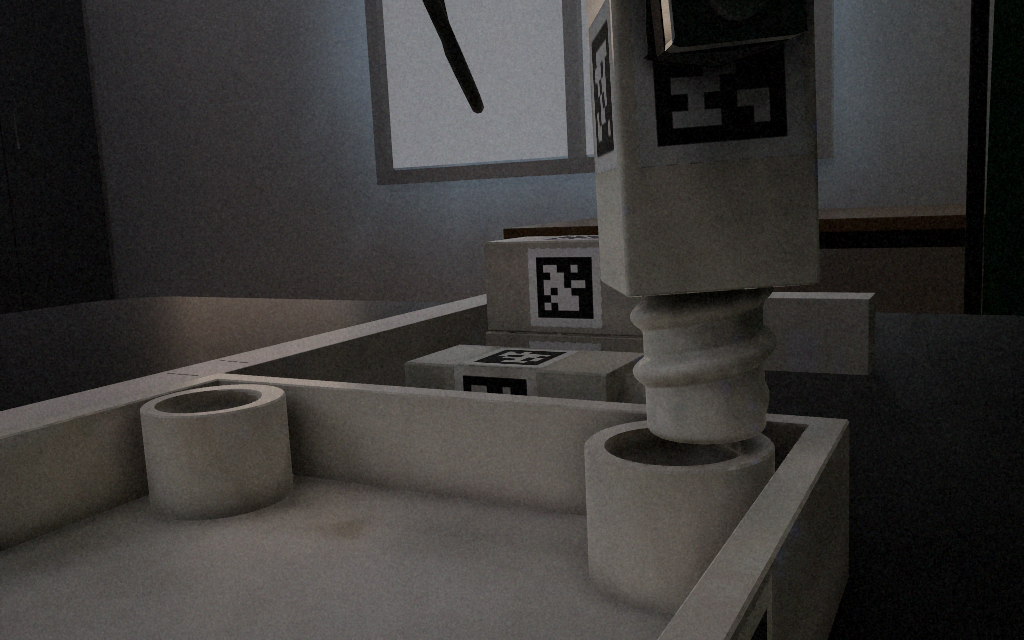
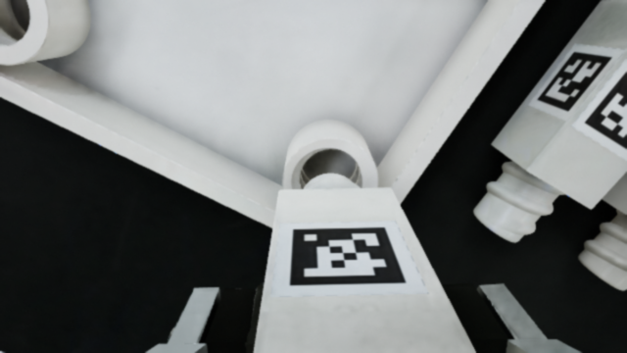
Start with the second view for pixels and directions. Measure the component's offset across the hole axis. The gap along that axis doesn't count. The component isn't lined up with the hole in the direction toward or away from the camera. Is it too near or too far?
Too far
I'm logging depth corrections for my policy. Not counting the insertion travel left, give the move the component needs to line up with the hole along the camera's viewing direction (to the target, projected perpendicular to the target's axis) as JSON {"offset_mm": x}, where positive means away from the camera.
{"offset_mm": -5.9}
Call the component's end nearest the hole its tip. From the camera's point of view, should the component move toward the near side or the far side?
Toward the near side.
